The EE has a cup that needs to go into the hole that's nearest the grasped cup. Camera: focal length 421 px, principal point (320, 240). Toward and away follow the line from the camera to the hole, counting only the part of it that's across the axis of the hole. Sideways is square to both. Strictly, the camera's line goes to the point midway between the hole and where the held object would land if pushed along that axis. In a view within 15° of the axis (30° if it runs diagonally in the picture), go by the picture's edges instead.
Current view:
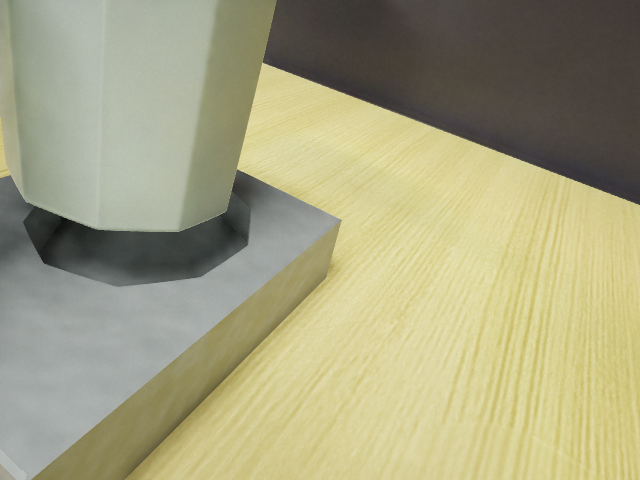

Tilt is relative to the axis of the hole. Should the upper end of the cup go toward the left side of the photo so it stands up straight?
Yes
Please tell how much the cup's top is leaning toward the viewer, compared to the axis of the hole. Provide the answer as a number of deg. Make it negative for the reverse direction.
-1
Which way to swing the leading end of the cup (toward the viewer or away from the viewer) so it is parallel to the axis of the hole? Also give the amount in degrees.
Away, 1 degree
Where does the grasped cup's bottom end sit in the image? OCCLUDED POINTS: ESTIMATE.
(131, 176)
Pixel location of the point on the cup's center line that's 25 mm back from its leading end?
(136, 117)
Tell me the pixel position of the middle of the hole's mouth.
(148, 214)
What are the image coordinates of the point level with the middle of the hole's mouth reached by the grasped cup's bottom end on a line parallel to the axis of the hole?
(133, 204)
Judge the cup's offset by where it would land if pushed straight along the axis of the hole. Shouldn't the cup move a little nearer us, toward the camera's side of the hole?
Yes
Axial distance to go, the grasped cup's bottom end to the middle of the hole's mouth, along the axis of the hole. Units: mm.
13 mm
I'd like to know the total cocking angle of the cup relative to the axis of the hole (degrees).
7 degrees
